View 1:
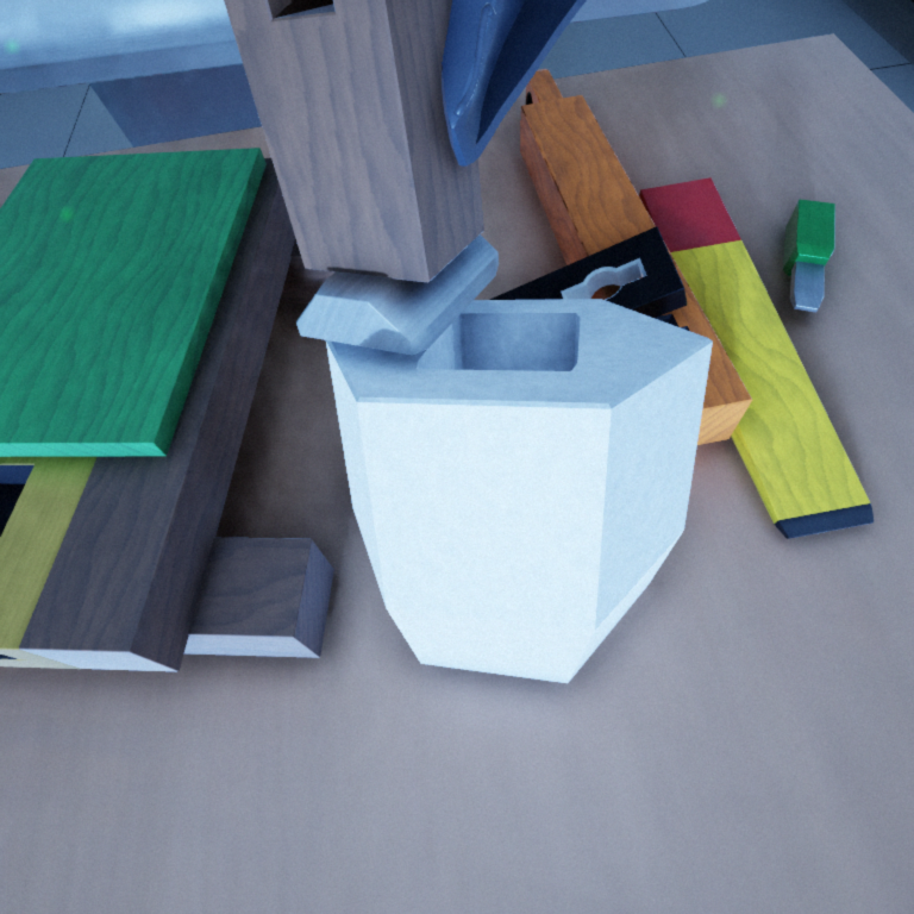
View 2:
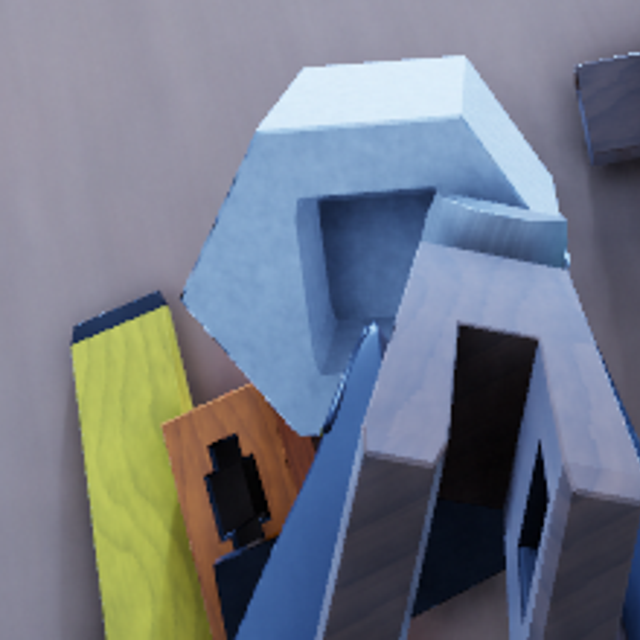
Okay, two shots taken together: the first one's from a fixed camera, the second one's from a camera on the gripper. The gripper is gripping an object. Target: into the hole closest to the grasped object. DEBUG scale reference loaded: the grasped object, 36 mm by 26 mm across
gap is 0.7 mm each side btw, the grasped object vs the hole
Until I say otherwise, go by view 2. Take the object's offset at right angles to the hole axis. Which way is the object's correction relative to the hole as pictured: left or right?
Left
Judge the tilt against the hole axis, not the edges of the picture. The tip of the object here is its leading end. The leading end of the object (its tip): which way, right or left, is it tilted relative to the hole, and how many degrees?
Right, 1.8°
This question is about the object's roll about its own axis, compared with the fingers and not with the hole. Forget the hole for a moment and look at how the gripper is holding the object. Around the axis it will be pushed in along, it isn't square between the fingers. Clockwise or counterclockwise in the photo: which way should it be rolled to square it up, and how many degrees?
counterclockwise, 13.4 degrees
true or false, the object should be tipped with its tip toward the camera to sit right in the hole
true
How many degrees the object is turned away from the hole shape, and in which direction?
16.4° clockwise
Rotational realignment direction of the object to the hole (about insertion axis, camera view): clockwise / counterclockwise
counterclockwise
